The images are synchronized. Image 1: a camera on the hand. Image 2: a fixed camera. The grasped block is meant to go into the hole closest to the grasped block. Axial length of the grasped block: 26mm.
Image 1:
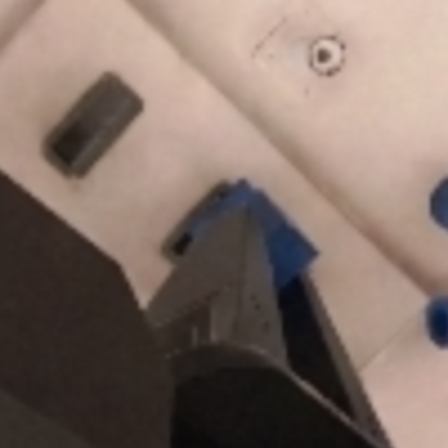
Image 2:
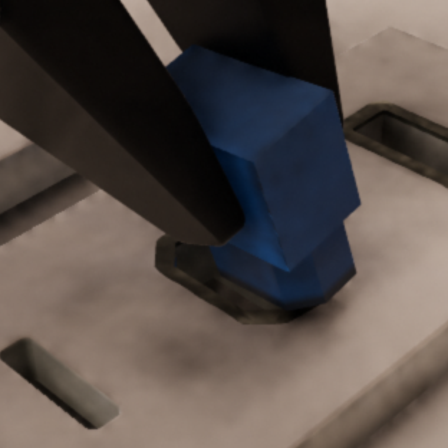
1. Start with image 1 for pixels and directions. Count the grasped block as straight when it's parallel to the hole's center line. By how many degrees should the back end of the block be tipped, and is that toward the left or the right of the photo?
5°, toward the left.
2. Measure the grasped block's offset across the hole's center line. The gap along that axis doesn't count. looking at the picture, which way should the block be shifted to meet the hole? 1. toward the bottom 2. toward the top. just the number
1
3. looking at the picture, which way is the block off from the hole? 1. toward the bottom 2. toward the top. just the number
2
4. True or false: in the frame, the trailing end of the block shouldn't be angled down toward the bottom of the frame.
True
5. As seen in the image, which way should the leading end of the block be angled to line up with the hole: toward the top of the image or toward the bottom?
bottom
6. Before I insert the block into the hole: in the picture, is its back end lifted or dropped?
Dropped
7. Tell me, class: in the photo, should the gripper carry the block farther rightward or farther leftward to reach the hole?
It should carry it farther leftward.
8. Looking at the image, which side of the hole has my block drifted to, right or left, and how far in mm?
Right, 3 mm
